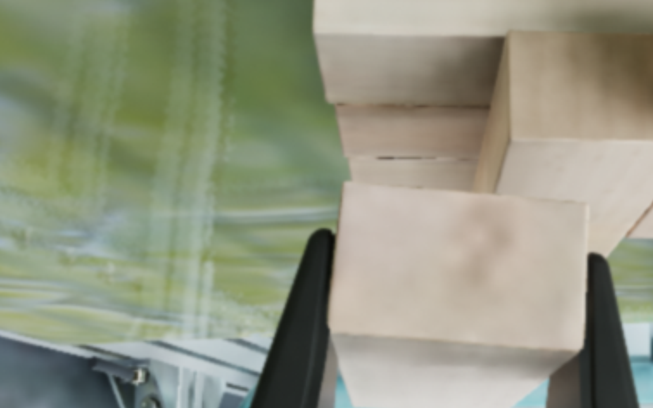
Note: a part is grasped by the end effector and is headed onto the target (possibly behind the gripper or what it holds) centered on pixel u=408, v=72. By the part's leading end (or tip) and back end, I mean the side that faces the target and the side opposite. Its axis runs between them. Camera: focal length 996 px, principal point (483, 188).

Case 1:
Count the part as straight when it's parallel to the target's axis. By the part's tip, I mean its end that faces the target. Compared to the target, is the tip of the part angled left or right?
Right.

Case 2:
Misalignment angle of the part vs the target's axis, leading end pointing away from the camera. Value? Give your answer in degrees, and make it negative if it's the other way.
0

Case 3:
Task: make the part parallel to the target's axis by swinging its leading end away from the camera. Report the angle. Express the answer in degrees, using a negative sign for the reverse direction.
0

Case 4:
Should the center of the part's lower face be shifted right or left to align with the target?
left

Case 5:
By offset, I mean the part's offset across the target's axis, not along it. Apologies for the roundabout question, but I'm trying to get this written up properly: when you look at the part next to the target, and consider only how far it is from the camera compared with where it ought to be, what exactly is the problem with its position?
It's too far from the camera

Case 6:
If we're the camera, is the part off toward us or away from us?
away from us
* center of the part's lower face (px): (445, 274)
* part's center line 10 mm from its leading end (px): (439, 350)
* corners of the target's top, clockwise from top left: (309, 30), (508, 36), (490, 108), (323, 104)
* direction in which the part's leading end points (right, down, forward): [0.06, -0.95, 0.31]
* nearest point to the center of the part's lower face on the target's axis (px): (405, 271)
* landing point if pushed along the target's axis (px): (445, 78)
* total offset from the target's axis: 5.5 mm
